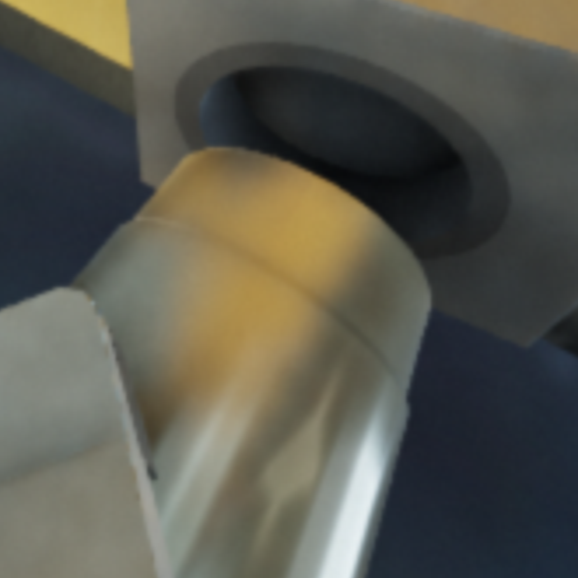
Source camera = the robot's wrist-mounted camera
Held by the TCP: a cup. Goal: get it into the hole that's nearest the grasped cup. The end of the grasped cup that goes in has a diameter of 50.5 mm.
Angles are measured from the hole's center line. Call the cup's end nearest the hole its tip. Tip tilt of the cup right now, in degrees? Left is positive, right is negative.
-6.4°
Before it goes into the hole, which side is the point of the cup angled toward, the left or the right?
It's angled toward the right.
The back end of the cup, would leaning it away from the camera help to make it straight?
No
